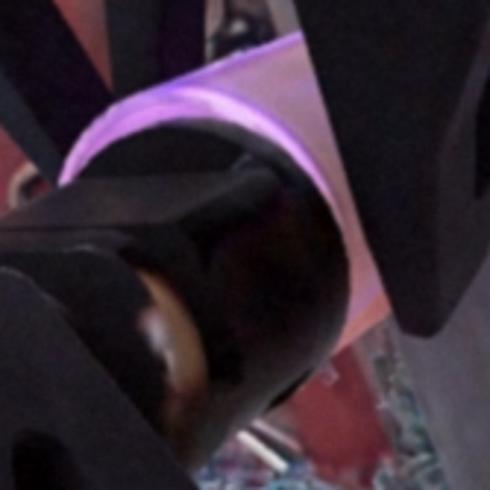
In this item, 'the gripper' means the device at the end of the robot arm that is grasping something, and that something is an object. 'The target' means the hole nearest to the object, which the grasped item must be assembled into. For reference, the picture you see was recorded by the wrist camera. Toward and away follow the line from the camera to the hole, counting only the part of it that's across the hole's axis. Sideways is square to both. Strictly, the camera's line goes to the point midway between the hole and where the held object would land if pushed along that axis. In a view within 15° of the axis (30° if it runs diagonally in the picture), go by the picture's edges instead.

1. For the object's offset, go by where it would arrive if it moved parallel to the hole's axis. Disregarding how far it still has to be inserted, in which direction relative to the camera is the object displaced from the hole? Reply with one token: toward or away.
toward
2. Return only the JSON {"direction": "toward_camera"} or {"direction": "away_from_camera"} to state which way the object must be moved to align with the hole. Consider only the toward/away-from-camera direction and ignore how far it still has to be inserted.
{"direction": "away_from_camera"}
